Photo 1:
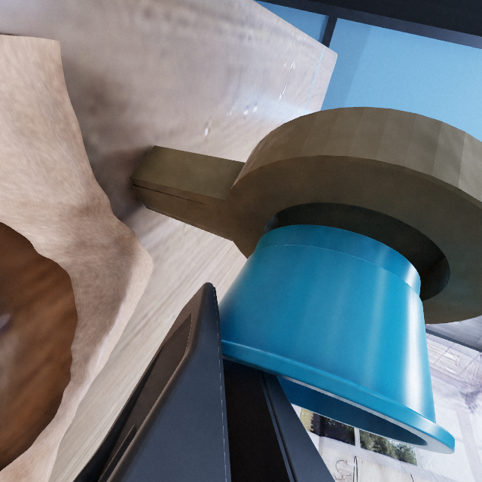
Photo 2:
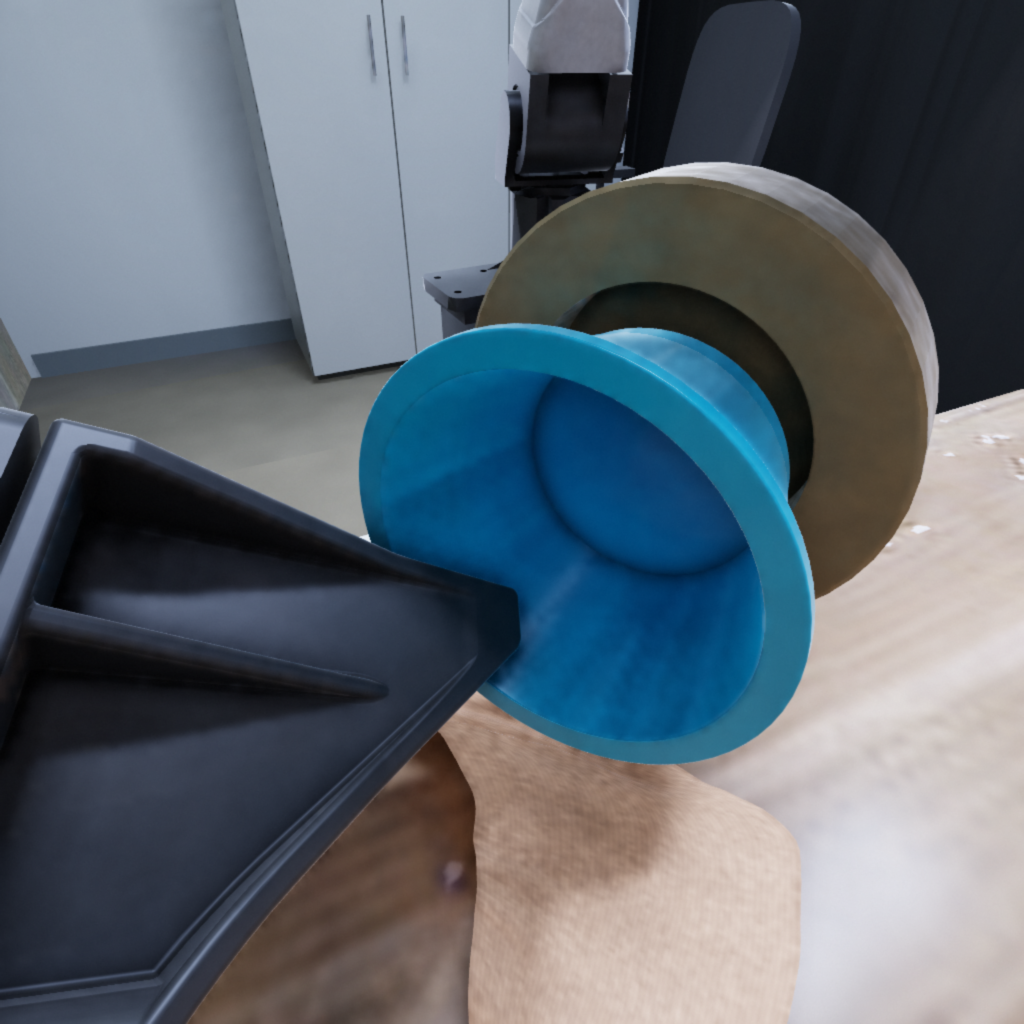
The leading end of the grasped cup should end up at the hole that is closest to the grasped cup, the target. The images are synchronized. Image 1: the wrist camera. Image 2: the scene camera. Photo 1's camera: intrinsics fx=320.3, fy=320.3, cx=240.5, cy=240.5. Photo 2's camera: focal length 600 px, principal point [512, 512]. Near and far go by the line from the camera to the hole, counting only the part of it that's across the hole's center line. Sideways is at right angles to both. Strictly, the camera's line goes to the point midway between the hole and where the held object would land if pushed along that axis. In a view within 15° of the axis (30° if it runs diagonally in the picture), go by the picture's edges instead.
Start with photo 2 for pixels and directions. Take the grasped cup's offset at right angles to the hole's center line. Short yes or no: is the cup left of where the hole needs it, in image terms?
No

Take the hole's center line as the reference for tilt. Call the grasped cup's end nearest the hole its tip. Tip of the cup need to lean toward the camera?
Yes

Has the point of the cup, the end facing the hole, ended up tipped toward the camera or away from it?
Away from it

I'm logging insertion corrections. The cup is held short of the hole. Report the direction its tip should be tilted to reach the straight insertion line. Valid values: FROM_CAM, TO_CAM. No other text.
TO_CAM

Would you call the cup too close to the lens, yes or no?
No

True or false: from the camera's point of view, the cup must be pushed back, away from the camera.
False

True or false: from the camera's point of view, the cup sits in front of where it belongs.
False
